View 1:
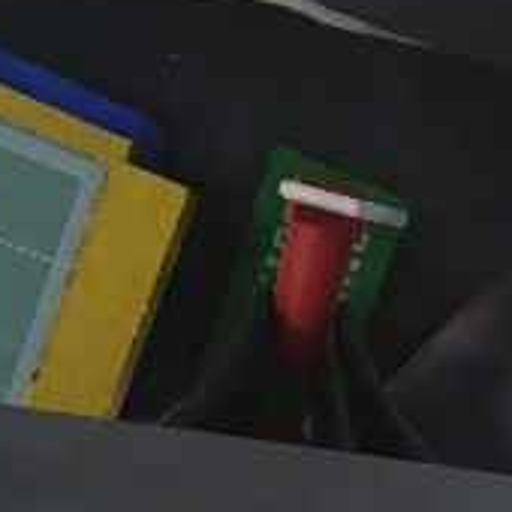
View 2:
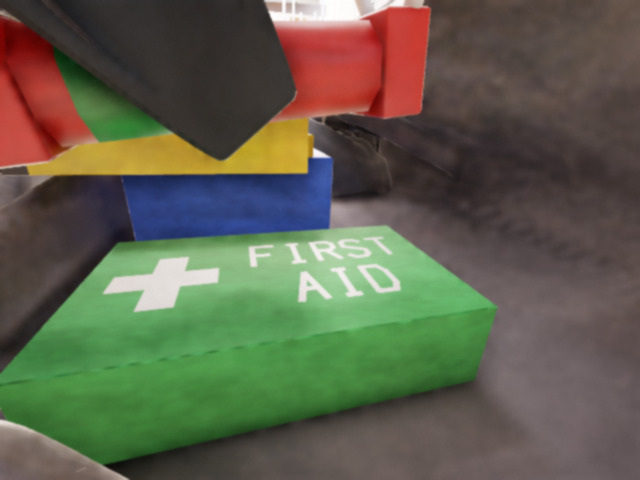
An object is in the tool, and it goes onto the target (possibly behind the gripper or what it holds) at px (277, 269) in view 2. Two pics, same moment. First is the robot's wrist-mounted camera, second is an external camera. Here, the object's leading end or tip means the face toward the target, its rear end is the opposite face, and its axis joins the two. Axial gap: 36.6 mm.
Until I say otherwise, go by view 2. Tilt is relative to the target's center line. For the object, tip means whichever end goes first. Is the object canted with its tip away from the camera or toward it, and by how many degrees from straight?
Tip away from the camera, 5°

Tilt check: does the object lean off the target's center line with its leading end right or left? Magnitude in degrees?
Right, 7°

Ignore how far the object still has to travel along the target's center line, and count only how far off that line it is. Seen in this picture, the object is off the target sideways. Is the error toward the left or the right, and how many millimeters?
Toward the left, 8.4 mm

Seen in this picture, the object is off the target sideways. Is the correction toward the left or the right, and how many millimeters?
Toward the right, 8.4 mm

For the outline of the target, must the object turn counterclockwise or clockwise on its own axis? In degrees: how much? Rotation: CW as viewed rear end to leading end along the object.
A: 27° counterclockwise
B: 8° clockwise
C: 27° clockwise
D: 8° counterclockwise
B
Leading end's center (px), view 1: x=295, y=320
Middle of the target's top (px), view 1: x=302, y=291
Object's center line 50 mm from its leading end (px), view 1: x=313, y=373
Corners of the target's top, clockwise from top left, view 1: x=274, y=142, x=413, y=200, x=328, y=425, x=191, y=382
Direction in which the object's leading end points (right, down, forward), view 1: [-0.18, -0.30, 0.94]
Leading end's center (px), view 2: x=237, y=131
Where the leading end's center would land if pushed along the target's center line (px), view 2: x=247, y=268
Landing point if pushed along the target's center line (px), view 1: x=290, y=308
